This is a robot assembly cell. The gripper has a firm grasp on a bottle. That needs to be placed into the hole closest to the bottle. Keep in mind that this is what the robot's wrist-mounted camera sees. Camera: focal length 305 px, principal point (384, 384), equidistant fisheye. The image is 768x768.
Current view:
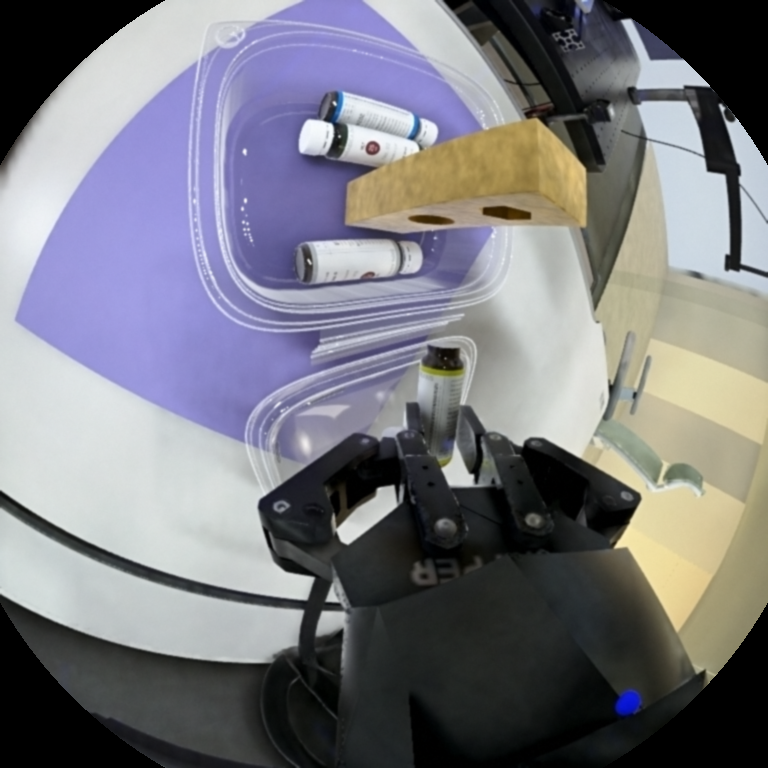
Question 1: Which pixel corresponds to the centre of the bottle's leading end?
(444, 344)
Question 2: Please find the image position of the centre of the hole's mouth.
(431, 220)
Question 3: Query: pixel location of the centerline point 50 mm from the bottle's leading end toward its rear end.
(435, 430)
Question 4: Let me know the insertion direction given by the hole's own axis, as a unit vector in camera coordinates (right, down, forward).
[0.05, -0.94, -0.34]
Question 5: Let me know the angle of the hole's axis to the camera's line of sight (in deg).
78.4°
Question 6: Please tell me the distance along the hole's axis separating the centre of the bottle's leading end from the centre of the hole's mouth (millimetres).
66 mm
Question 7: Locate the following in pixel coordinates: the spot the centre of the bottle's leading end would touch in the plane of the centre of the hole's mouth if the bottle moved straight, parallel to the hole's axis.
(454, 220)
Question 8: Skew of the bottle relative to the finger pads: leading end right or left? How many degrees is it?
right, 0.3°
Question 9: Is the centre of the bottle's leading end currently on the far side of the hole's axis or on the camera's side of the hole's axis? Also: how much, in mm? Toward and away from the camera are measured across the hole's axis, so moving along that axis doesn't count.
Unclear from this view: somewhere between 13 mm to the camera's side and 1 mm to the camera's side. A closer look or another angle would help.
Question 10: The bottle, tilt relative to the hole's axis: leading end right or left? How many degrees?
left, 1.2°
